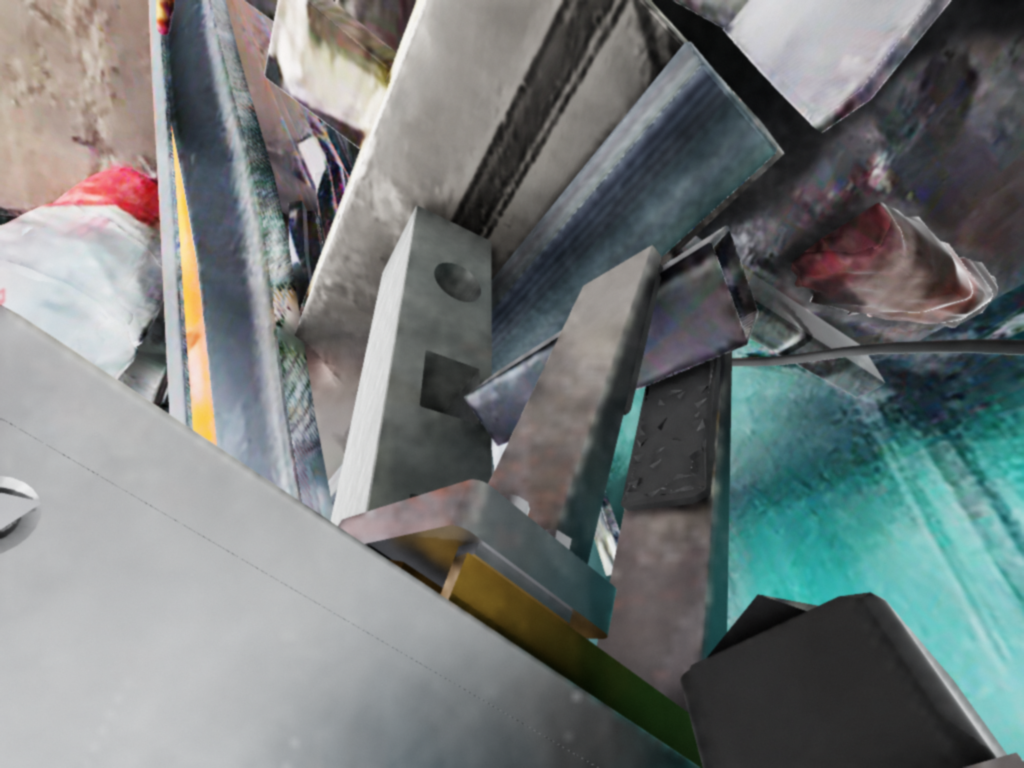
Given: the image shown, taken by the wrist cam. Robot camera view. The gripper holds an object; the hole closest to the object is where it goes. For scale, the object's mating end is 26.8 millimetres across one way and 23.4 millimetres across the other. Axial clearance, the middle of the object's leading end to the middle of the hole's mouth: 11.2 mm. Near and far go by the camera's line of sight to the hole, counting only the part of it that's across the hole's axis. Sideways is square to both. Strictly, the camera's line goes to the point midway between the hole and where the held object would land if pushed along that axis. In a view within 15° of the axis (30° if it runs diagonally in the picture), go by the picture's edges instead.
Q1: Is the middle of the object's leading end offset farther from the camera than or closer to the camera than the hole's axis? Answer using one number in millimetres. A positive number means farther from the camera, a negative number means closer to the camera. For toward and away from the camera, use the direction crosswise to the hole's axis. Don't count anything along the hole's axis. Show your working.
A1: Leading end at (498, 406), hole at (451, 386)
Gap along the axis ≈ 11.2 mm
Pushed straight in, it lands at (484, 421)
Its miss has a component of 4.9 px closer to the camera
Scale that way ≈ 1.88 px/mm
Offset = 4.9 / 1.88 = 2.6 mm
So: -2.6

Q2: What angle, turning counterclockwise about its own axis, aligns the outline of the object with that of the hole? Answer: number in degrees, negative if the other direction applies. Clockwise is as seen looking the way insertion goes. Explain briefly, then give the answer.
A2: Across its leading end, its midline runs from (482, 382) to (514, 430)
Matched to the hole, that would run from (476, 394) to (519, 416)
So it's rolled about 39° clockwise
So: 39

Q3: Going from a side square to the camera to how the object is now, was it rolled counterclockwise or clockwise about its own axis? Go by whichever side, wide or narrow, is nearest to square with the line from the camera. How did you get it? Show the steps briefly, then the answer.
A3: Across its leading end, its midline runs from (482, 382) to (514, 430)
Square to the camera, that would run from (485, 380) to (512, 432)
So it's rolled about 9° counterclockwise
So: counterclockwise

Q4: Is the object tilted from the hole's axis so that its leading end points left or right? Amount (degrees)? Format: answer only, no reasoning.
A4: left, 14 degrees

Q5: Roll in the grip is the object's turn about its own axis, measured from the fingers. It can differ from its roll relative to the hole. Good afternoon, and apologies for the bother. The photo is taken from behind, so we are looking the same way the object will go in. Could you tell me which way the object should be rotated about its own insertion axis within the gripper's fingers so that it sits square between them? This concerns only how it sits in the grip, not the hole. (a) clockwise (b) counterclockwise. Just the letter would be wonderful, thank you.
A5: b

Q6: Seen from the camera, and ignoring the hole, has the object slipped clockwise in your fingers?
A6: Yes
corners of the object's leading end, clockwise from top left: (462, 397), (501, 368), (530, 414), (495, 448)
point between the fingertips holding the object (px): (656, 318)
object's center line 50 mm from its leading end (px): (607, 349)
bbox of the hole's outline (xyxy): [419, 349, 479, 424]
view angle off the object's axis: 49 degrees
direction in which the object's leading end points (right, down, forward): [-0.69, 0.38, 0.62]
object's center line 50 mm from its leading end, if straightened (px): (580, 321)
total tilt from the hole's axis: 14 degrees
